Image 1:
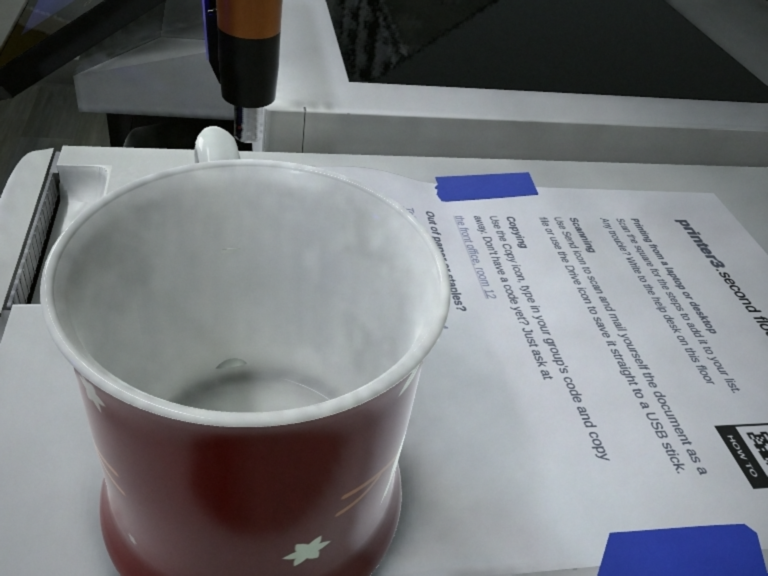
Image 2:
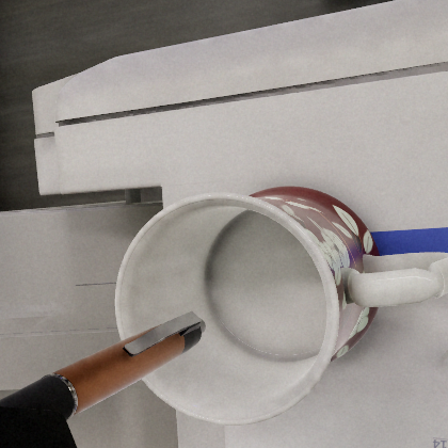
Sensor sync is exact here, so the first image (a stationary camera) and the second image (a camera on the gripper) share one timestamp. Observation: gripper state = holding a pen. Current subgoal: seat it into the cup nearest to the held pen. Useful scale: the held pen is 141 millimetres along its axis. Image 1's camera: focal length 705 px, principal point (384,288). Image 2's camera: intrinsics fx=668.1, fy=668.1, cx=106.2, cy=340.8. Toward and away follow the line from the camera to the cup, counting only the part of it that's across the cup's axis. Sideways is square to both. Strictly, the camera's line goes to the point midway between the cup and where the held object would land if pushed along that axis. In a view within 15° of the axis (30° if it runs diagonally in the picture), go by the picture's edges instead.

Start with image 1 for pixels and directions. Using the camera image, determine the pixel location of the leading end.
(248,136)
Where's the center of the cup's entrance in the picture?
(253,264)
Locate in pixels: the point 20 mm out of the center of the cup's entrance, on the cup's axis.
(254,193)
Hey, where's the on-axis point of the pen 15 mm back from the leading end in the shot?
(248,69)
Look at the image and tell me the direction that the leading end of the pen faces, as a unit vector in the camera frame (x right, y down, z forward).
[-0.13, 0.74, 0.66]
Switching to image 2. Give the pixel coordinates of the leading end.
(198,325)
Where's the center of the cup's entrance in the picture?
(217,311)
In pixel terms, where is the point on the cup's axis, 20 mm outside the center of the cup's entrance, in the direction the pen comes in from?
(196,322)
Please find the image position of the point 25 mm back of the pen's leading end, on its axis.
(166,341)
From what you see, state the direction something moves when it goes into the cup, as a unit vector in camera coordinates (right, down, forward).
[0.52, -0.23, 0.82]
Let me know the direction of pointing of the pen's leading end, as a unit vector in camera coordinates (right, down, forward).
[0.52, -0.23, 0.82]
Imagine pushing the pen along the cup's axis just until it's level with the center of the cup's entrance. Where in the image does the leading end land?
(230,308)
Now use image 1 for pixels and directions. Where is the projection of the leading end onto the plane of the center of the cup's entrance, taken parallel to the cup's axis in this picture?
(247,250)
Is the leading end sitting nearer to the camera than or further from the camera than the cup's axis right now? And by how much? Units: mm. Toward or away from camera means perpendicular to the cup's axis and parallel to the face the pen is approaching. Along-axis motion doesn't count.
Further, 5 mm
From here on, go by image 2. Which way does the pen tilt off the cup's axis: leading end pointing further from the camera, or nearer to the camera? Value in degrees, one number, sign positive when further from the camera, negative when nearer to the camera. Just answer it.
0
